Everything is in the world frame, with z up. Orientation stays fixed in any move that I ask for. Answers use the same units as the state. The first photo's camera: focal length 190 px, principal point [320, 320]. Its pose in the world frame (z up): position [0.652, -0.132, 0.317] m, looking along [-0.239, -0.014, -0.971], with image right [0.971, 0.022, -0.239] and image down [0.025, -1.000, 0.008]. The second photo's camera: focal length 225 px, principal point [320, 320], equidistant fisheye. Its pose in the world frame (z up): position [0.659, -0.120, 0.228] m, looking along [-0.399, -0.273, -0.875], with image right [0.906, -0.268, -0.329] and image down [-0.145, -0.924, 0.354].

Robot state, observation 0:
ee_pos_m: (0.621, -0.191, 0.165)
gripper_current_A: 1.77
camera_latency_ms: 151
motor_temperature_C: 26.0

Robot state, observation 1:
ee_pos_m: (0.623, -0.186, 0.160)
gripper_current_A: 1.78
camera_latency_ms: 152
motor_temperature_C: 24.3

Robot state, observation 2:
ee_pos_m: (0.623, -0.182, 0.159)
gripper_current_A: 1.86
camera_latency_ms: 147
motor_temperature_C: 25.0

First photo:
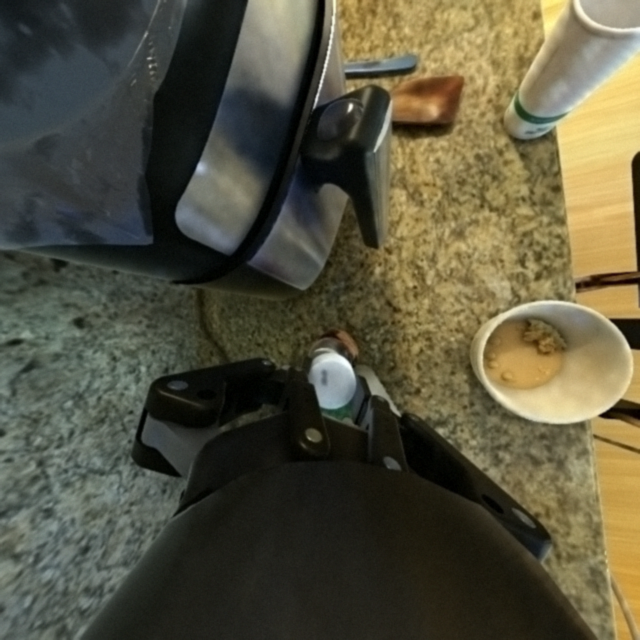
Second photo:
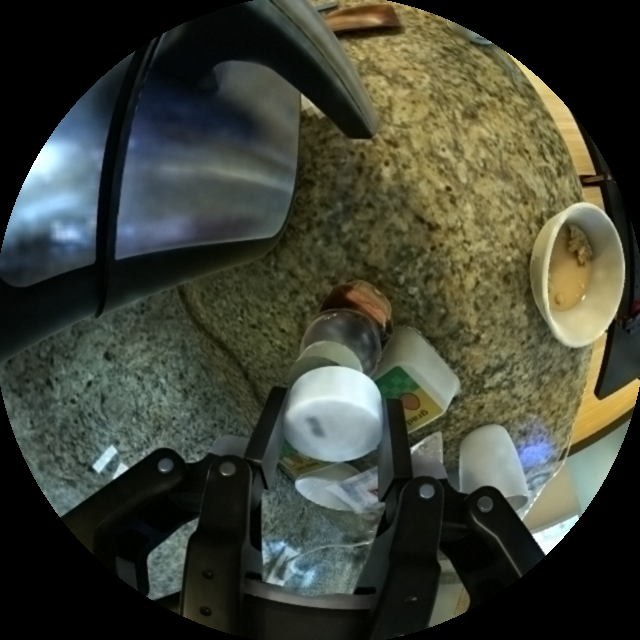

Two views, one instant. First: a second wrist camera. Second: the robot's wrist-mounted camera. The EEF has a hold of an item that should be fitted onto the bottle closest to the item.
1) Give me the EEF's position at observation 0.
(0.621, -0.191, 0.165)
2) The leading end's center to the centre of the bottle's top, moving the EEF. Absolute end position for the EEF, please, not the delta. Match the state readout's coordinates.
(0.614, -0.179, 0.149)
